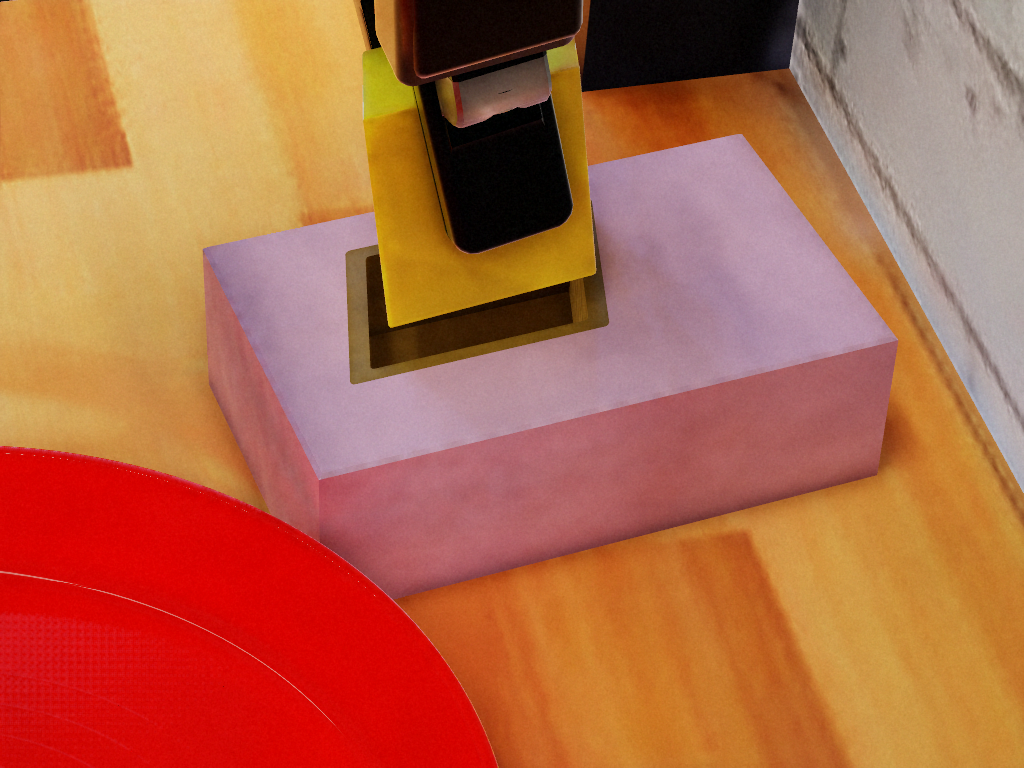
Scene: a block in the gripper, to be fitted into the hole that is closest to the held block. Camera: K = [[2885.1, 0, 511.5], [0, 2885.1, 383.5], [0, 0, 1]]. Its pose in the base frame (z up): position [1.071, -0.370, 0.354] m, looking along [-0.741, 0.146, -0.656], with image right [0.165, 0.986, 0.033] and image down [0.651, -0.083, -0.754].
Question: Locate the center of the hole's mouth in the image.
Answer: (475, 287)
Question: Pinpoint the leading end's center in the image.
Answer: (490, 264)
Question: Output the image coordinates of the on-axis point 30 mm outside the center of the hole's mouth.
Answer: (480, 150)
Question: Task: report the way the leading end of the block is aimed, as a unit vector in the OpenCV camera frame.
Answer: [0.09, 0.86, 0.50]
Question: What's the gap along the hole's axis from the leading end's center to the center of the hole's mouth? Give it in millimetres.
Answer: 4 mm
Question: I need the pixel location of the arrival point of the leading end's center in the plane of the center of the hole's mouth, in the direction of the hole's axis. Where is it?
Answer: (489, 282)
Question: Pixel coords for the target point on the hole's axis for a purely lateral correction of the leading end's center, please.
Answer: (476, 270)
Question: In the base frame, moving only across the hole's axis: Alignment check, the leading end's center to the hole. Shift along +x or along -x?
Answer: +x
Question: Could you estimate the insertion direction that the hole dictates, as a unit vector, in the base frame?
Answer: [0.00, 0.00, -1.00]
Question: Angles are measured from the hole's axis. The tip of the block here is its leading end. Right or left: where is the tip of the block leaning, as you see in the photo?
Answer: right
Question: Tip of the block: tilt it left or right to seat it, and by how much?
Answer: Left by 7°
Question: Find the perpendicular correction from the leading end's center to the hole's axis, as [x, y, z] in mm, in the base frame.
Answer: [1.3, -2.7, 0.0]
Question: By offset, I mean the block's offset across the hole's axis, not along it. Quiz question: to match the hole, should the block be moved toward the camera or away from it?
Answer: Toward it
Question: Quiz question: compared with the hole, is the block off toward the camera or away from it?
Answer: Away from it
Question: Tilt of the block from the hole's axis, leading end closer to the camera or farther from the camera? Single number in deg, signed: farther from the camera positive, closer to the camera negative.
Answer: -11
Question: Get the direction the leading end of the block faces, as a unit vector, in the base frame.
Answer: [0.21, 0.09, -0.97]
